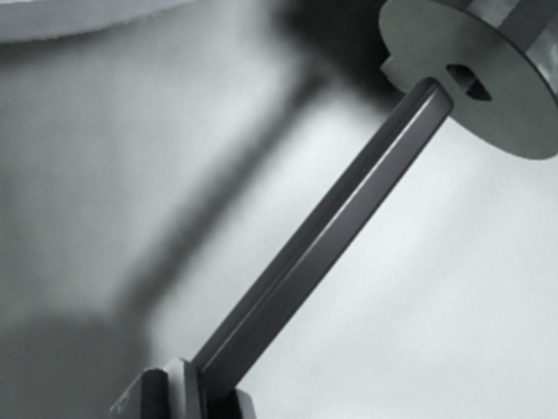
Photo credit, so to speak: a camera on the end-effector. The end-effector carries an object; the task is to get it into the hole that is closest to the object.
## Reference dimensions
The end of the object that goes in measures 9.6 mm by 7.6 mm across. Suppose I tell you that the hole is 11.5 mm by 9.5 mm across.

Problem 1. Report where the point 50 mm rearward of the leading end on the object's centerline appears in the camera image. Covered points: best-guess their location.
x=309, y=252

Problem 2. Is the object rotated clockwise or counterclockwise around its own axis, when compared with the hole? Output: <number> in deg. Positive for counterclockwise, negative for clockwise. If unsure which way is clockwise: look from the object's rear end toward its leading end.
-6

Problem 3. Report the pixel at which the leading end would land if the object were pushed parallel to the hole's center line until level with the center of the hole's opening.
x=456, y=70

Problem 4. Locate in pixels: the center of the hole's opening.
x=468, y=82

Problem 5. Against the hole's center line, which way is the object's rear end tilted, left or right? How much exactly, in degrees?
right, 1°

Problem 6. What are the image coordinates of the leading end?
x=441, y=87

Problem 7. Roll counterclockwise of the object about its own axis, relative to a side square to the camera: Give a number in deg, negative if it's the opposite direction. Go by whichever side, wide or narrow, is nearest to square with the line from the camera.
-33

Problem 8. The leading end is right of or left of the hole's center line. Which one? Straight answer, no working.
left

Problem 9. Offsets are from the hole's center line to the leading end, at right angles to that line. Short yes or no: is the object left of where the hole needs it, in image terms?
Yes
